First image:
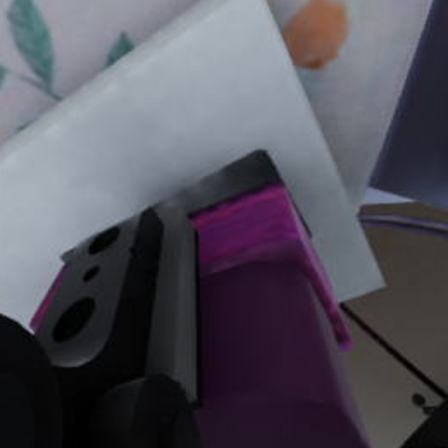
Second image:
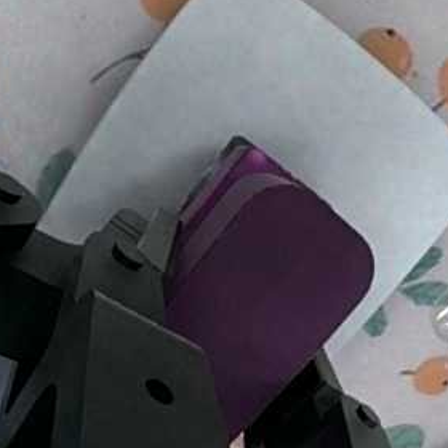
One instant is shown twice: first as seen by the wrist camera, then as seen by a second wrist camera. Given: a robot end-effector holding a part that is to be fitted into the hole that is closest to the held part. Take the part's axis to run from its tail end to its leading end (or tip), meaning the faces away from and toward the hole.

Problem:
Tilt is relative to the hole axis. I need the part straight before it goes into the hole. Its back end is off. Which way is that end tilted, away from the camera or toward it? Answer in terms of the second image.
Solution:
Toward the camera.
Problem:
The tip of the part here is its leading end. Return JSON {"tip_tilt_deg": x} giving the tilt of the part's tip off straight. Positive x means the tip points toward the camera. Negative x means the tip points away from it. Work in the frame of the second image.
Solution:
{"tip_tilt_deg": -2}
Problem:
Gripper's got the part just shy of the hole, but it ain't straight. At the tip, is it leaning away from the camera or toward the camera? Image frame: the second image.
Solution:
Away
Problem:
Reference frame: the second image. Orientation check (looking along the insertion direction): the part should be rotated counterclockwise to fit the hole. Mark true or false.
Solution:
True
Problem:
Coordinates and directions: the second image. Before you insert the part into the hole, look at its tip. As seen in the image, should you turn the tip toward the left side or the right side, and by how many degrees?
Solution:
The right side, 7 degrees
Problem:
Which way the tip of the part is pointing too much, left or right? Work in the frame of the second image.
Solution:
It points too much to the left.
